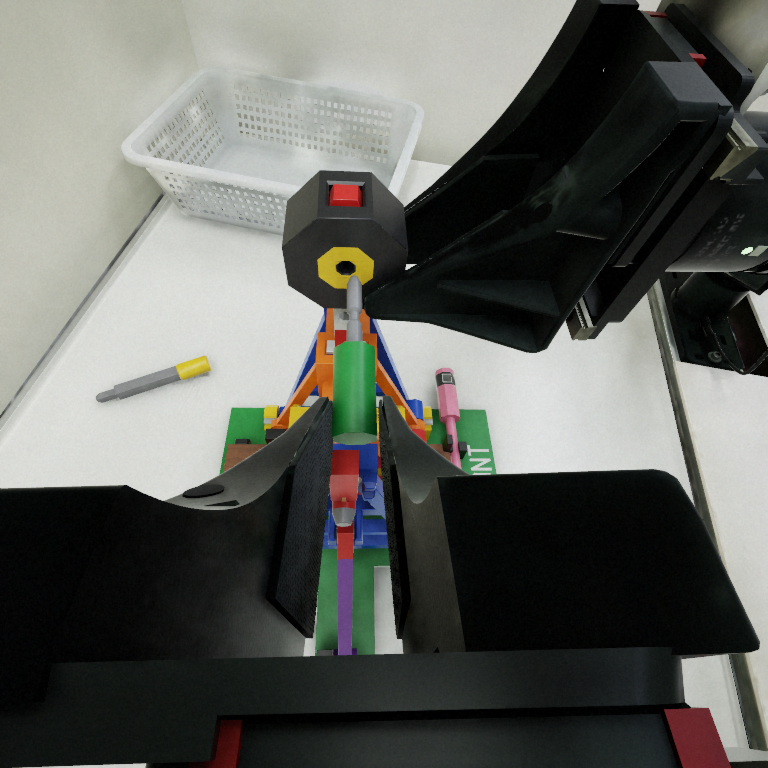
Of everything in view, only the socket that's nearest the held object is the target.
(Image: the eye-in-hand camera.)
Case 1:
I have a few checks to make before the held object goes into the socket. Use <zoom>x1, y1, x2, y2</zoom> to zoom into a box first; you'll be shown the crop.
<zoom>290, 230, 400, 340</zoom>
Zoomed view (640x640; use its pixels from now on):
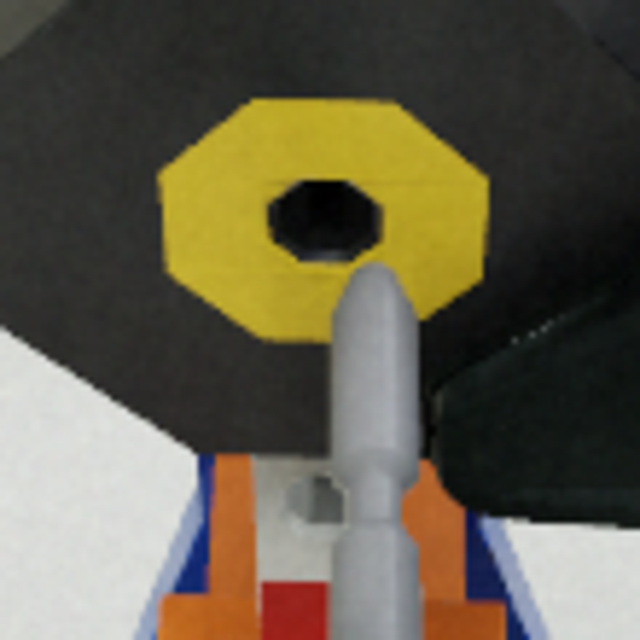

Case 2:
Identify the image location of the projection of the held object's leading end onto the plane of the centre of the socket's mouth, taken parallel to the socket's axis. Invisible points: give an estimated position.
(373, 242)

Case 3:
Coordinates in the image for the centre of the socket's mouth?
(325, 226)

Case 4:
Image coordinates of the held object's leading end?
(373, 273)

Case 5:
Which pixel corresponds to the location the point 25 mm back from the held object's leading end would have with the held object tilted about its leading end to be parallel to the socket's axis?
(379, 558)

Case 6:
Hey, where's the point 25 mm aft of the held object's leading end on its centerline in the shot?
(375, 589)

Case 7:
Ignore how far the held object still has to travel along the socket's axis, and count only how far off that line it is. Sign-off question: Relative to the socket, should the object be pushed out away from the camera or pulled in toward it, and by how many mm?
In toward the camera, 2 mm

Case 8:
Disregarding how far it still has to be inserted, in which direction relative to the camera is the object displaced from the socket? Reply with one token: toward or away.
away

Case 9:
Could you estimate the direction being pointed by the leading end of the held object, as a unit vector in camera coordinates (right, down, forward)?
[-0.03, -0.92, 0.40]

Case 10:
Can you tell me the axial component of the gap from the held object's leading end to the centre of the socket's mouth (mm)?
3 mm

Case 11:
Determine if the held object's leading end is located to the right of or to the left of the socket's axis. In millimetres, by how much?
Right, 3 mm

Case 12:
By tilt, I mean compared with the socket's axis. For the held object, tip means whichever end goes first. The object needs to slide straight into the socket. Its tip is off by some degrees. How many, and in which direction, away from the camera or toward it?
8 degrees, toward the camera.

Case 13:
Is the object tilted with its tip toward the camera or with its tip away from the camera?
It's tilted 8° with its tip toward the camera.
